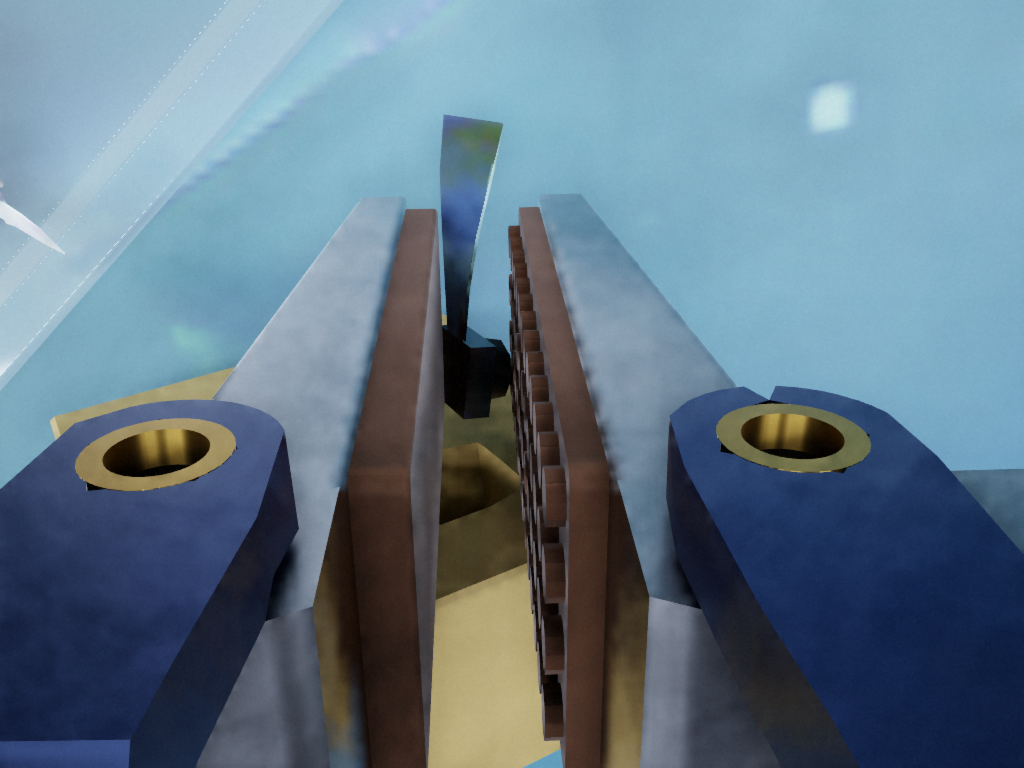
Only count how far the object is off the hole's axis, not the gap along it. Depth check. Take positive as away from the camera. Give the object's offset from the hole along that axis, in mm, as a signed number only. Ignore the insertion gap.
+7
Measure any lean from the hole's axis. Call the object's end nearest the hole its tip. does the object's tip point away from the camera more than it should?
no
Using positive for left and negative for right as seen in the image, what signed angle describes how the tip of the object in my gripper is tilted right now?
11°
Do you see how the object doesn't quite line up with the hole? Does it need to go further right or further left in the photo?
It needs to go further left.
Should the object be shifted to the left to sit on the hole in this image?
Yes
